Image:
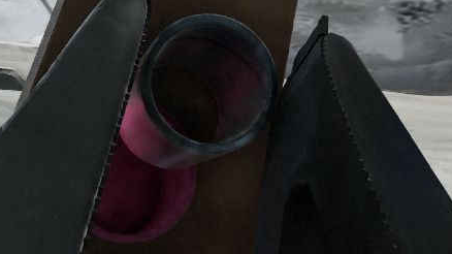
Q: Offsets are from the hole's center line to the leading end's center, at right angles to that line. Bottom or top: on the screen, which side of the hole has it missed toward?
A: top

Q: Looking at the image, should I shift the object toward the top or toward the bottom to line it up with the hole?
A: Shift it toward the bottom of the image.

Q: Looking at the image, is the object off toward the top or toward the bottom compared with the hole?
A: It's off toward the top of the image.

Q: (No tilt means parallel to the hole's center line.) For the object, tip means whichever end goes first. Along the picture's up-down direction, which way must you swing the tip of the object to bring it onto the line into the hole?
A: Downward

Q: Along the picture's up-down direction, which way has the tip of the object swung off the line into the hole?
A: Upward

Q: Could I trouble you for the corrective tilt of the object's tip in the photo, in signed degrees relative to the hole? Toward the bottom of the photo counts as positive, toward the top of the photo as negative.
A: +8°

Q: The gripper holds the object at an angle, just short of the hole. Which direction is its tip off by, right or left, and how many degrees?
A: Right, 8 degrees

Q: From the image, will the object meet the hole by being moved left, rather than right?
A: Yes

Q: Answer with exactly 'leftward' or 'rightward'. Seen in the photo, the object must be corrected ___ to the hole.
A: leftward
